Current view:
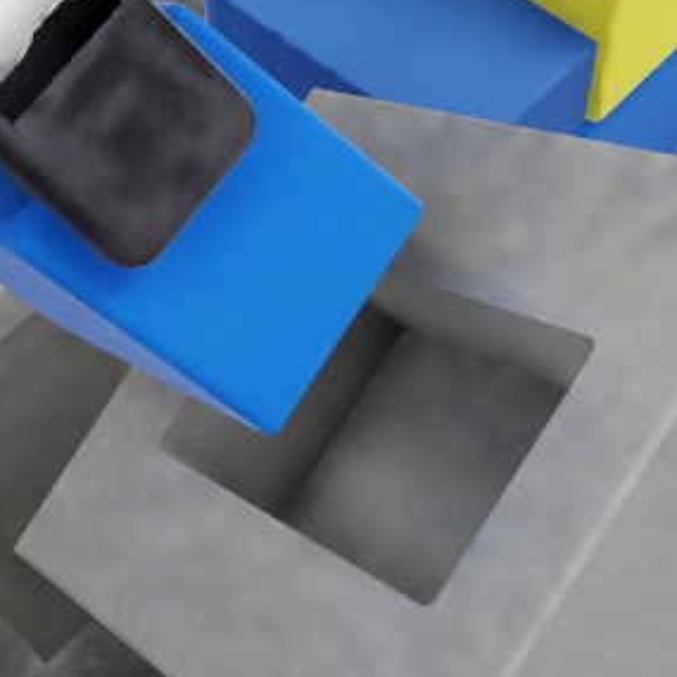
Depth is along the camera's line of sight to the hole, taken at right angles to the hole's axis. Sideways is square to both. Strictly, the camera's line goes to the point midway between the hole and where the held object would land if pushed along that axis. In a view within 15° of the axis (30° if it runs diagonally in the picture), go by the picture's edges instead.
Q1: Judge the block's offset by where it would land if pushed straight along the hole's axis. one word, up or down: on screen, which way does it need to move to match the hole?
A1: down
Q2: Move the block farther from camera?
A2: No
